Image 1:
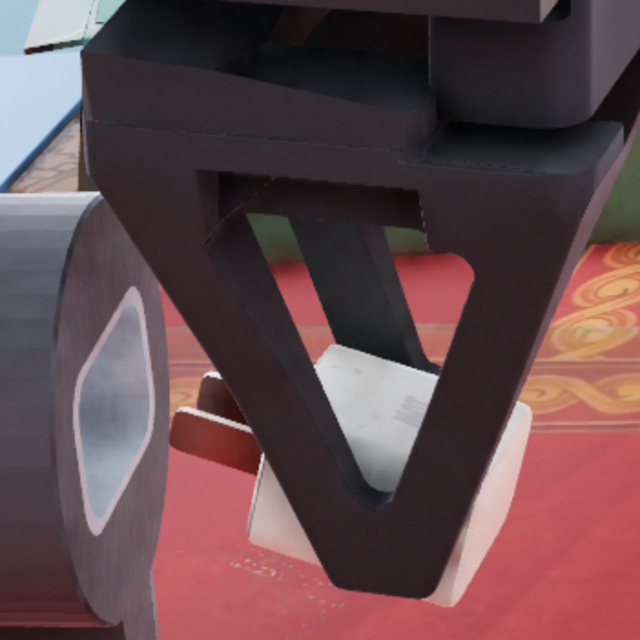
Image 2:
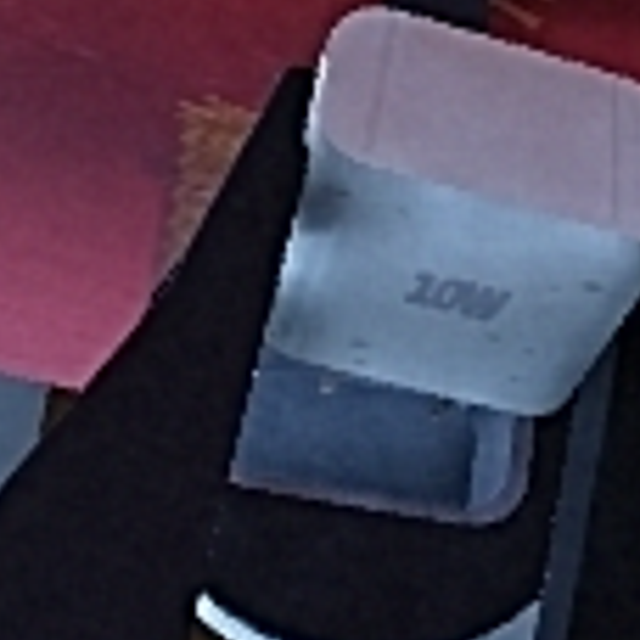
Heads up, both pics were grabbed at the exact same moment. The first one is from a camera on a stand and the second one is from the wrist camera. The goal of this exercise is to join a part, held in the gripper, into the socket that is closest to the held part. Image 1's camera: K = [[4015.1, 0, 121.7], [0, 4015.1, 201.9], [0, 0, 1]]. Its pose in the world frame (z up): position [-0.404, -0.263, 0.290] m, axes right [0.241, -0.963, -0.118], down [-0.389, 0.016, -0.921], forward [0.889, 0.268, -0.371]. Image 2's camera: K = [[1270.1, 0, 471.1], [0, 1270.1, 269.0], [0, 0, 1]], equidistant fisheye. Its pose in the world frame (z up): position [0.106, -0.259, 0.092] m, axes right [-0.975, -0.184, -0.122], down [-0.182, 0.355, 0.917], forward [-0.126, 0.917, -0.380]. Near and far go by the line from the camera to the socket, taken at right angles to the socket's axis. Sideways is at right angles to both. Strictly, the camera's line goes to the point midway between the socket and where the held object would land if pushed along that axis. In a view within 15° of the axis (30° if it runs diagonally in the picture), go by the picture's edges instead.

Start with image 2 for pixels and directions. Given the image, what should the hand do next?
Swing the part's tail end 17.8° to the near side, pivoting on its leading end. Then slide it straight in.

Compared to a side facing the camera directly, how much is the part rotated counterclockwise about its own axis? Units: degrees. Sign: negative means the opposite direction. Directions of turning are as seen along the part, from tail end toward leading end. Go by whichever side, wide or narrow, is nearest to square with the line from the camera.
14.5

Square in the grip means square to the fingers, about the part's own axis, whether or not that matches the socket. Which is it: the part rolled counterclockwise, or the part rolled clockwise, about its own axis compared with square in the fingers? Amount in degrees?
1.1° clockwise
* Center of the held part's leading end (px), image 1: [186, 407]
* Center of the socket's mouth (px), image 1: [115, 408]
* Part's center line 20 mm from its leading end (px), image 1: [318, 450]
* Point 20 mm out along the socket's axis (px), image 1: [251, 408]
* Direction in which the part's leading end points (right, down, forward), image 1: [-0.93, -0.29, 0.23]
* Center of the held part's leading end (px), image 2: [382, 387]
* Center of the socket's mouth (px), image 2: [372, 408]
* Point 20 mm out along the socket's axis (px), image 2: [392, 361]
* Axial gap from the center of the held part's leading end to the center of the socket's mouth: 1.06 cm
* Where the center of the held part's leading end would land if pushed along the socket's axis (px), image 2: [372, 410]
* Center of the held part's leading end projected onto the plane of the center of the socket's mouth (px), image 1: [115, 407]
